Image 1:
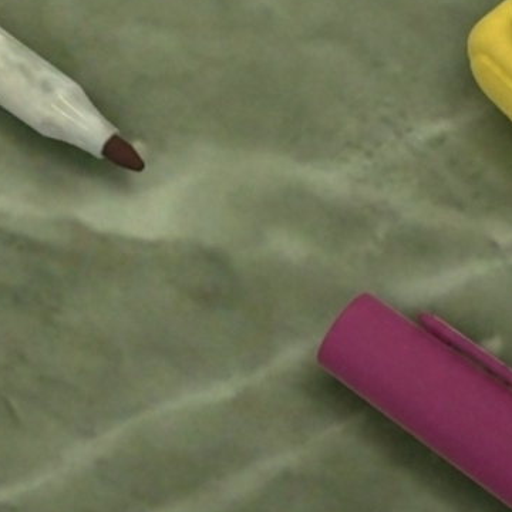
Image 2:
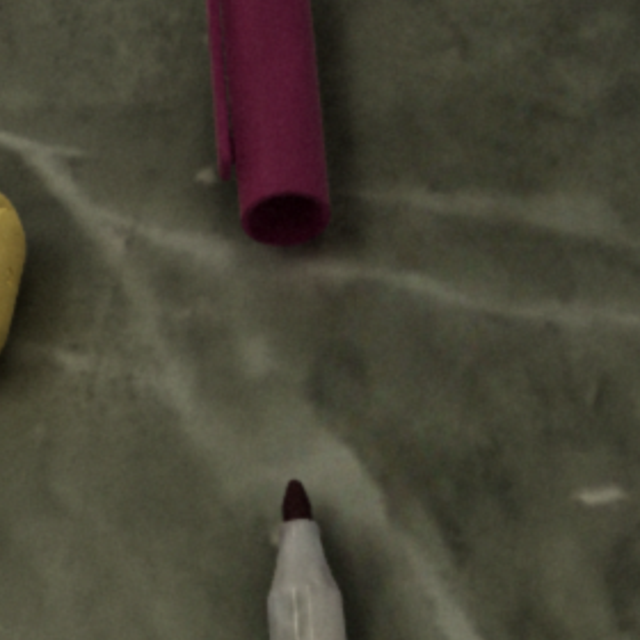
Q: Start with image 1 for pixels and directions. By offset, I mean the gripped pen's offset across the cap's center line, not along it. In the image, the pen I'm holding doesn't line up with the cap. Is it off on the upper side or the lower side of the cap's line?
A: upper
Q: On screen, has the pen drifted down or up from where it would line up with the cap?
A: Up
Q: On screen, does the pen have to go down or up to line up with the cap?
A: Down
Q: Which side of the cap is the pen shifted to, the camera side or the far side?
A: The far side, 1.8 mm.
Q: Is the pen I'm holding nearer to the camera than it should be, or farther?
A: It's farther than it should be.
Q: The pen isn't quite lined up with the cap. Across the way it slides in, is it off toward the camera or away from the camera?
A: away
